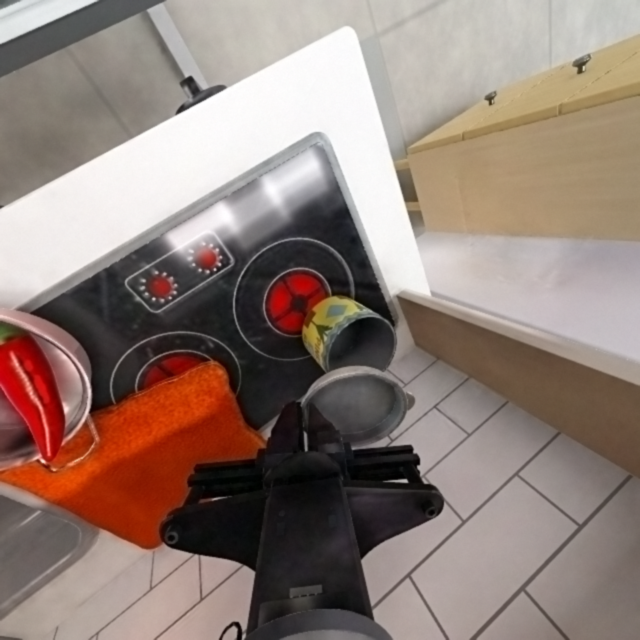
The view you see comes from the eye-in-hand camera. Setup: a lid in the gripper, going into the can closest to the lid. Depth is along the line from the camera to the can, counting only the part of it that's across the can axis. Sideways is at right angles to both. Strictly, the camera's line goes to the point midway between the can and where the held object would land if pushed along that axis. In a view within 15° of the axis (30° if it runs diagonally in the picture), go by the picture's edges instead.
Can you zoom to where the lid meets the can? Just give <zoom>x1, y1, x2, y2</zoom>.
<zoom>200, 220, 450, 470</zoom>
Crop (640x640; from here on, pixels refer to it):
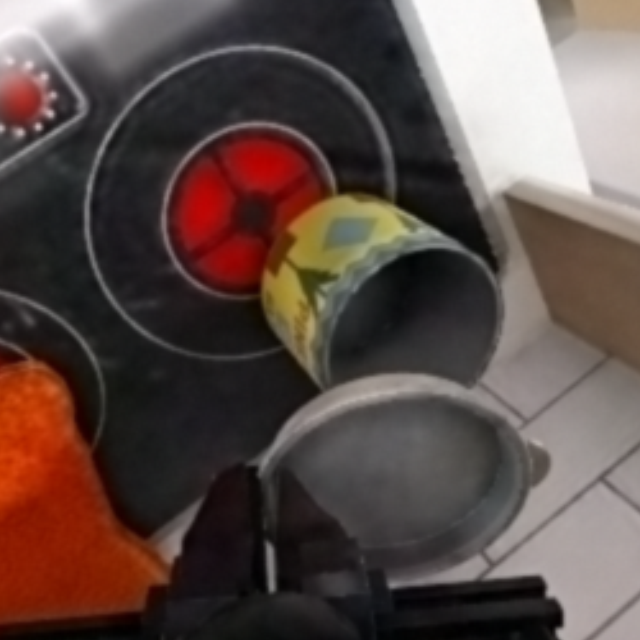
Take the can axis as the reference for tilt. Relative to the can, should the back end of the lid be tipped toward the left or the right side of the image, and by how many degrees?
Toward the right side, 20 degrees
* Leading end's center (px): (386, 465)
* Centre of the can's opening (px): (417, 340)
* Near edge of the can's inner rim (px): (364, 281)
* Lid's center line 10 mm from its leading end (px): (394, 498)
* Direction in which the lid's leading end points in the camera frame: [-0.08, -0.51, 0.86]
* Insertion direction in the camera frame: [-0.40, -0.34, 0.85]
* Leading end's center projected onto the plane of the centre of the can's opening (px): (322, 387)
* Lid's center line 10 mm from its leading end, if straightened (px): (408, 491)
